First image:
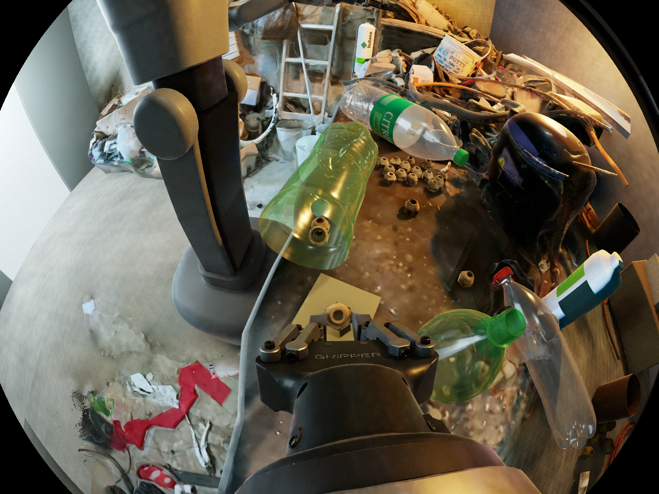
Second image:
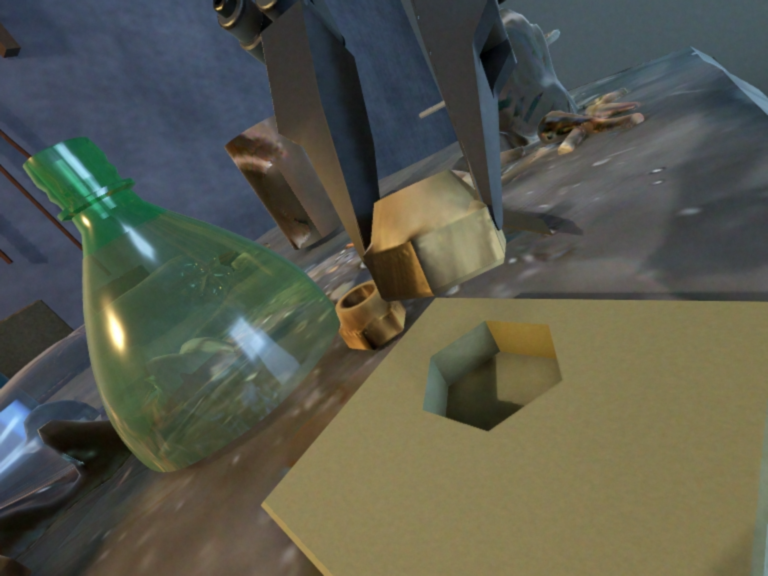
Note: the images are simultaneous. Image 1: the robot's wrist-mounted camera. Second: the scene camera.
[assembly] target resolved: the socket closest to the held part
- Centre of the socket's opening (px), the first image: [337, 323]
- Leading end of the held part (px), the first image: [337, 317]
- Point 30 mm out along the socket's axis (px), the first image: [338, 312]
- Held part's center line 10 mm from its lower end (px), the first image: [338, 316]
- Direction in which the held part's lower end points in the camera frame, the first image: [-0.01, 0.39, 0.92]
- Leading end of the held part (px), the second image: [447, 273]
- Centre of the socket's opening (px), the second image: [486, 366]
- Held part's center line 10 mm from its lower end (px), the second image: [428, 227]
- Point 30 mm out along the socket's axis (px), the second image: [427, 253]
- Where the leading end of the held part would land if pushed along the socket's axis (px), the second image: [490, 358]
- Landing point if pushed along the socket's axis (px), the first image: [337, 325]
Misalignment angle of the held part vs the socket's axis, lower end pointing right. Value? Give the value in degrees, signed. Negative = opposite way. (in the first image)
-2
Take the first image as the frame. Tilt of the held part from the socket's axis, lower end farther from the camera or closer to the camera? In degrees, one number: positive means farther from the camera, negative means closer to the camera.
14
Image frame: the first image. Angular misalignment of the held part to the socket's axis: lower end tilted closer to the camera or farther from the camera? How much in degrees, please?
14° farther
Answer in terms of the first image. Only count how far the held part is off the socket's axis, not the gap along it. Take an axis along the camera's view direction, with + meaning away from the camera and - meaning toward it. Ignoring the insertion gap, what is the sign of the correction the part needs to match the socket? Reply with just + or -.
+
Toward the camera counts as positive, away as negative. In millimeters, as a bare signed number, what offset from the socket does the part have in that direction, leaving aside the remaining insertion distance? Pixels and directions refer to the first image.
2.4
